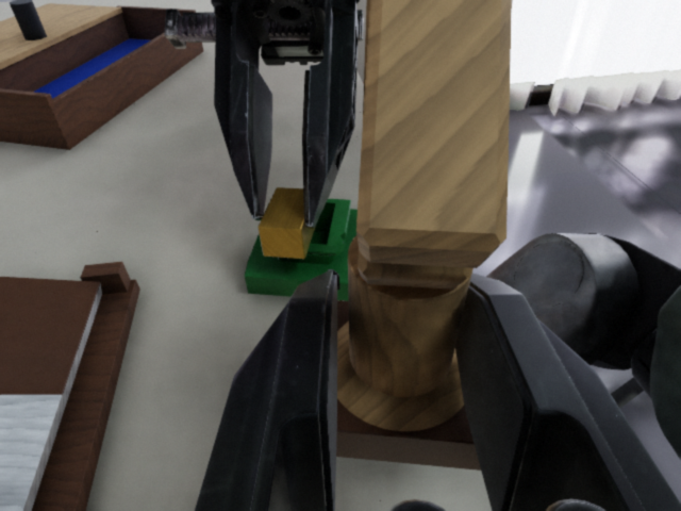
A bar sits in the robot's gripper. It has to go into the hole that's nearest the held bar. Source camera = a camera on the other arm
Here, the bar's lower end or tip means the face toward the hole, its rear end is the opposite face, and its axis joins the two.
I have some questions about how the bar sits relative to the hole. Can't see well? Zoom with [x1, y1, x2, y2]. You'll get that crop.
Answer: [190, 150, 370, 330]
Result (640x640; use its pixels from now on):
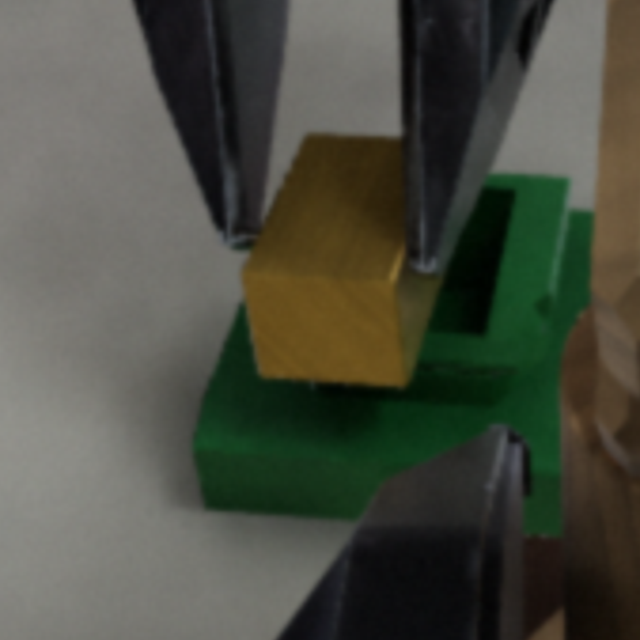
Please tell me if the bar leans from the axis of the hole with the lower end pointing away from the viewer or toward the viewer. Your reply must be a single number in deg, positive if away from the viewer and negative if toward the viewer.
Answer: -1
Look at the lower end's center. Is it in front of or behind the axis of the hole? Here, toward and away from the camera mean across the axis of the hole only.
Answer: in front
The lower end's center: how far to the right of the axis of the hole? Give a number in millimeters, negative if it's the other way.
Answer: -7.7
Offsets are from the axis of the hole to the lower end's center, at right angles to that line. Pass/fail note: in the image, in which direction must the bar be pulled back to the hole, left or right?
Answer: Right
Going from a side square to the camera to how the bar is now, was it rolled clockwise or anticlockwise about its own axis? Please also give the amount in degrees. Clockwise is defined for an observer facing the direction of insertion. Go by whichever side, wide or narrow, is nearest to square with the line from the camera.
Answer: 18 degrees clockwise
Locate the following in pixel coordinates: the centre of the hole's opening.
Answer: (426, 254)
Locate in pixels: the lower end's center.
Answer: (361, 308)
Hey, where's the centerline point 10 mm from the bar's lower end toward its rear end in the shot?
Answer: (351, 233)
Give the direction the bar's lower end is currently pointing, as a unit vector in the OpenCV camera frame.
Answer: [0.04, 0.76, 0.65]
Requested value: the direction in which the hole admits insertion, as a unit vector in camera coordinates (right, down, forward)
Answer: [0.02, 0.75, 0.67]
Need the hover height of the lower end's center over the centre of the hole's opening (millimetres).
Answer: 1.9
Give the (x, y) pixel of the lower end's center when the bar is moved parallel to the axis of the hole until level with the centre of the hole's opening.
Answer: (363, 321)
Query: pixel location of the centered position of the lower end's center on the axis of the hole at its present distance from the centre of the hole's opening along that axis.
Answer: (425, 241)
